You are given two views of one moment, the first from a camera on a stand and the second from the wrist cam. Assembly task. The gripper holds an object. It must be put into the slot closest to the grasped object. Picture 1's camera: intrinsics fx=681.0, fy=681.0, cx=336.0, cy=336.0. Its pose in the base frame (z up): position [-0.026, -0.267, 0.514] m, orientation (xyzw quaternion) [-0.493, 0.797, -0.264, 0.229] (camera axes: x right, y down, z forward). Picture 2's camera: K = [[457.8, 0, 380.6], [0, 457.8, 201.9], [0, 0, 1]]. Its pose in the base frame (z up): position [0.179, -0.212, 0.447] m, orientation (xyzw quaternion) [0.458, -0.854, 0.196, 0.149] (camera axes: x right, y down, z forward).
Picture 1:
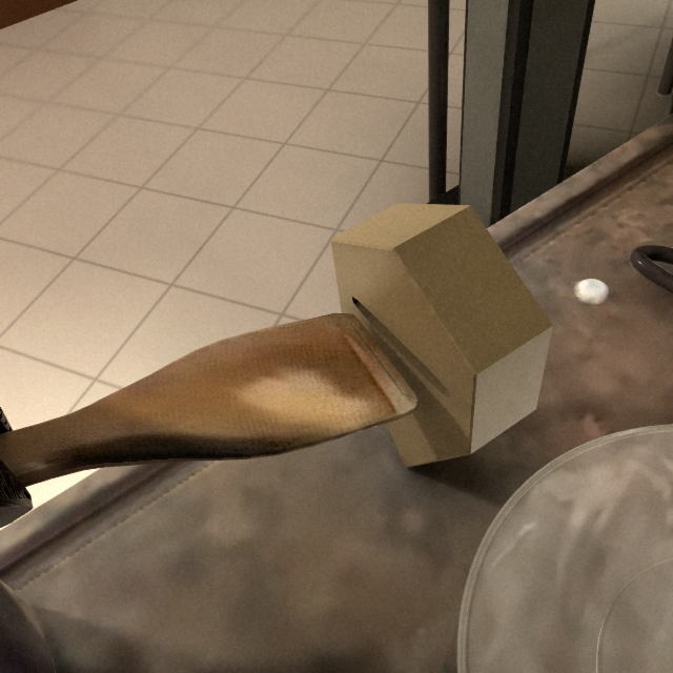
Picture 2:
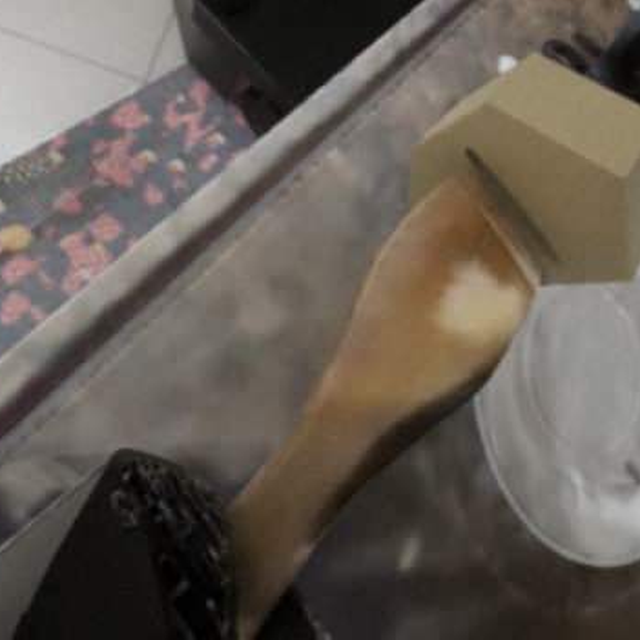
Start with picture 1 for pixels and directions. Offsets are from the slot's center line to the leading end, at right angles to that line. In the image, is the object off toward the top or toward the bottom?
Bottom
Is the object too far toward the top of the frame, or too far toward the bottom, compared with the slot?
Too far toward the bottom
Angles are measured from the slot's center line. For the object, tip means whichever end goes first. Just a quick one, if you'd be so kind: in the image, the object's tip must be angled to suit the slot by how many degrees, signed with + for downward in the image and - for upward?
-14°
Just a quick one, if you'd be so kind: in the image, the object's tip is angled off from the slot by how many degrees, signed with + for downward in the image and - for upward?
+14°
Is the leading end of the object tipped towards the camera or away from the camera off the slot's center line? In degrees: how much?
away, 9°
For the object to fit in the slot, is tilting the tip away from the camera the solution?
No
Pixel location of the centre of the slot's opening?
(397, 344)
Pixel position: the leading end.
(384, 356)
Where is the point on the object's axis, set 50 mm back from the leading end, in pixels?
(269, 389)
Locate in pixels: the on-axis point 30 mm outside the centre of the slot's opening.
(336, 381)
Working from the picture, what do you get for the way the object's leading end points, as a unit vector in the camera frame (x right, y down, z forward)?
[0.88, -0.23, 0.42]
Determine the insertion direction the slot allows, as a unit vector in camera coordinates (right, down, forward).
[0.83, -0.48, 0.29]
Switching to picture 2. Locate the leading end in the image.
(503, 220)
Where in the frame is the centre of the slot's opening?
(513, 208)
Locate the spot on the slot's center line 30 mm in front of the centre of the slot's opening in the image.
(475, 257)
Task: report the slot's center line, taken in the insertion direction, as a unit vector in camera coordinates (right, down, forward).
[0.63, -0.63, 0.45]
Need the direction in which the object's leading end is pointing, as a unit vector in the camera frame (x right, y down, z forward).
[0.56, -0.48, 0.68]
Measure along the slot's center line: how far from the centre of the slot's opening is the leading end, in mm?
6.9 mm
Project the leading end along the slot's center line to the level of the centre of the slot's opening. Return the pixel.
(511, 209)
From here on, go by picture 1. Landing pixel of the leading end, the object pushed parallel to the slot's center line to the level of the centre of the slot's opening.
(398, 348)
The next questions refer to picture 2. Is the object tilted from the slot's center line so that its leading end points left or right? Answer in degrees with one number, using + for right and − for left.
-1
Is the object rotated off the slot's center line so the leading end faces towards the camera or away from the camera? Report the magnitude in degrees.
away, 16°
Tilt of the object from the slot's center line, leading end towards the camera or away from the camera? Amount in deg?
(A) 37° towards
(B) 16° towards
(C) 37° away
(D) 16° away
D
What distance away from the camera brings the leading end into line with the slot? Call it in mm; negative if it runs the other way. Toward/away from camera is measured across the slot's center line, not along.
-1.8
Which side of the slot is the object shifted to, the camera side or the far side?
The far side, 1.8 mm.
